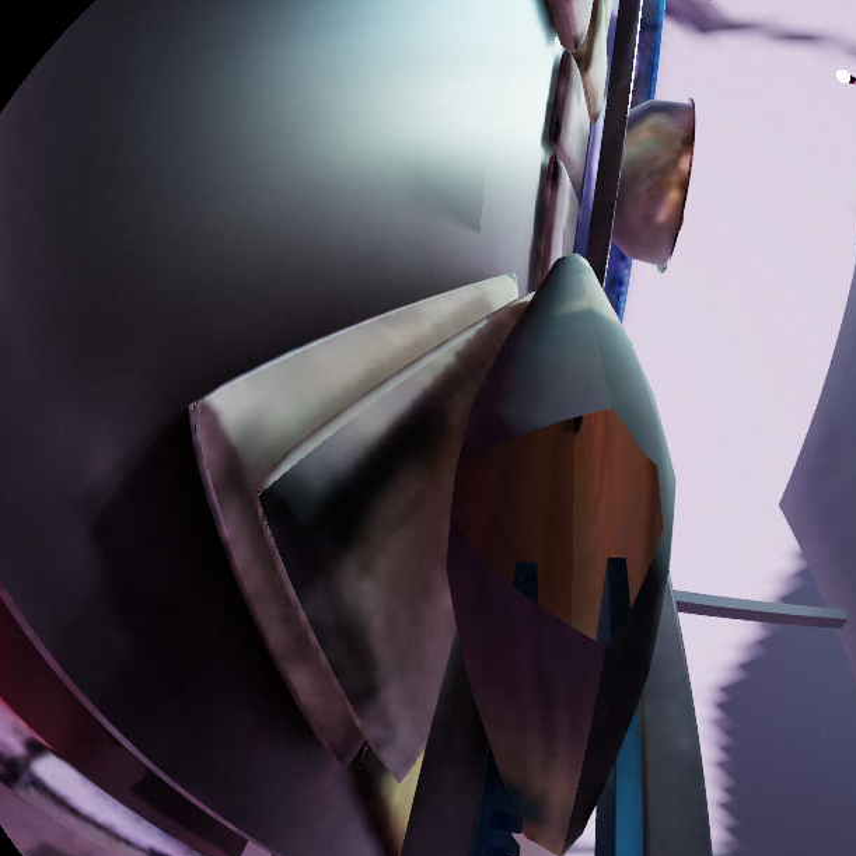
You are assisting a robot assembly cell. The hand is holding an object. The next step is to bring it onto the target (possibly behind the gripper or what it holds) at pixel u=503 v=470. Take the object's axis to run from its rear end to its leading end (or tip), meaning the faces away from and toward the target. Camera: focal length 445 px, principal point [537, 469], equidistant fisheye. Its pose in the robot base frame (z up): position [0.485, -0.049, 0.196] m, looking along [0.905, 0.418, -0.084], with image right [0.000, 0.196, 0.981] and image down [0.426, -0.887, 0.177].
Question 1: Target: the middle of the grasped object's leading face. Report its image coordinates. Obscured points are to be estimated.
[541, 437]
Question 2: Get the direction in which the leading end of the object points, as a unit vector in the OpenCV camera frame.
[-1.00, -0.02, 0.07]
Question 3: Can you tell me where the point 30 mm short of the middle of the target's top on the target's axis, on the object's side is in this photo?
[601, 488]
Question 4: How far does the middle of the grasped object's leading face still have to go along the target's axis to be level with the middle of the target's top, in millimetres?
11.2 mm
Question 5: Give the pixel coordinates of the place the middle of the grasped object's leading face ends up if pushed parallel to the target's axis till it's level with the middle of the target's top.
[499, 430]
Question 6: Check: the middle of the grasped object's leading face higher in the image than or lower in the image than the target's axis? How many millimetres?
Higher, 11.0 mm
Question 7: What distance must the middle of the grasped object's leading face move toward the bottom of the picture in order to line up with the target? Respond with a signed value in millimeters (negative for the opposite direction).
11.0
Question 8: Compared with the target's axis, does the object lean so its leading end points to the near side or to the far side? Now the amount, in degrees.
Near side, 1°
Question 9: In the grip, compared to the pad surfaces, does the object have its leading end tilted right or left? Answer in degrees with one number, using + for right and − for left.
-90
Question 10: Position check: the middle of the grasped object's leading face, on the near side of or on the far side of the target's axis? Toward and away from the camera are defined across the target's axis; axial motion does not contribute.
Near side
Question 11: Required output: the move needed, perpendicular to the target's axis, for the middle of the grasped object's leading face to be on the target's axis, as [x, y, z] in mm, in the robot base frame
[22.3, -1.3, 0.0]
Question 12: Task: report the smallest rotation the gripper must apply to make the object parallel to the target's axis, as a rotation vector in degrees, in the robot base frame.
[8, 3, 0]
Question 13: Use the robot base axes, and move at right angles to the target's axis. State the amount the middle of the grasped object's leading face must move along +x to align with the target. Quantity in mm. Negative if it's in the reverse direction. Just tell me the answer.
22.3
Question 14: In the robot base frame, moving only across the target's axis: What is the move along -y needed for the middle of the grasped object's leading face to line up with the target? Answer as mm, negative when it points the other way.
1.3
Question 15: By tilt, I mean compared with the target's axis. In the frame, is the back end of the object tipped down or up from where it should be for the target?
up
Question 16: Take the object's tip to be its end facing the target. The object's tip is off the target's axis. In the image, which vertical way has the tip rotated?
Down
